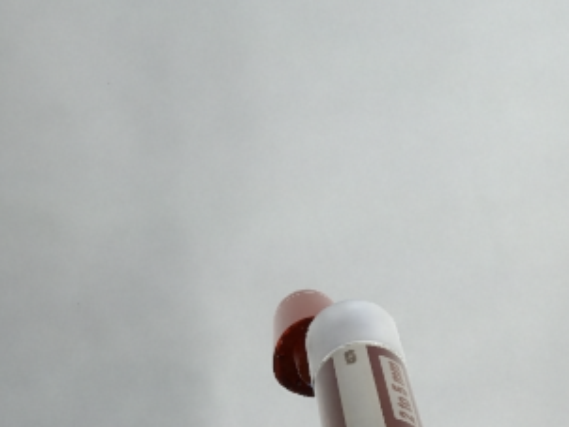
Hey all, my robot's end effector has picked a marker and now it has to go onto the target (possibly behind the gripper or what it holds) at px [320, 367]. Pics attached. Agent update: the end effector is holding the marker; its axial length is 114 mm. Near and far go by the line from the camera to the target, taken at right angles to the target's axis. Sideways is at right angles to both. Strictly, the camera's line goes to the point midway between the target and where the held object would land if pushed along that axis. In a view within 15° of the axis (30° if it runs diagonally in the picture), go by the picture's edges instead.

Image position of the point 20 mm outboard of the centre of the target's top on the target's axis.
[333, 407]
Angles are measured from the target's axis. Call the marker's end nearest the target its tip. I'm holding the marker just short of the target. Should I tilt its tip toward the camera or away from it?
Away from the camera.
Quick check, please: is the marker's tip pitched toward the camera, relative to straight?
Yes
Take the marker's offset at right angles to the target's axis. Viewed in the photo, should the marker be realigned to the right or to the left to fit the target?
Left
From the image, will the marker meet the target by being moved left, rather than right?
Yes
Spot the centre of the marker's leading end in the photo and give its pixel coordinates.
[351, 339]
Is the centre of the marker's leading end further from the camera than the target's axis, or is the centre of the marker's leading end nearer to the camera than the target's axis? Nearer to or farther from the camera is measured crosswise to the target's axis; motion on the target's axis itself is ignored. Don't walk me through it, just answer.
Nearer
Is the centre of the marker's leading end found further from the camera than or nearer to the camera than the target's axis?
Nearer
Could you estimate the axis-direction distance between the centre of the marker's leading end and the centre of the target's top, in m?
0.0085 m
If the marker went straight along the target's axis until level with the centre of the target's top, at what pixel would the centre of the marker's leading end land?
[345, 324]
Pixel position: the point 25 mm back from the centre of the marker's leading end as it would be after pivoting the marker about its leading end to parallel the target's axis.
[371, 390]
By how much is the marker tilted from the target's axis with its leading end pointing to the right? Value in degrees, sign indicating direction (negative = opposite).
4
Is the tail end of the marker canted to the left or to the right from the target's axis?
Left
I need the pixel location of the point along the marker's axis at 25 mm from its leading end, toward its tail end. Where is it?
[367, 408]
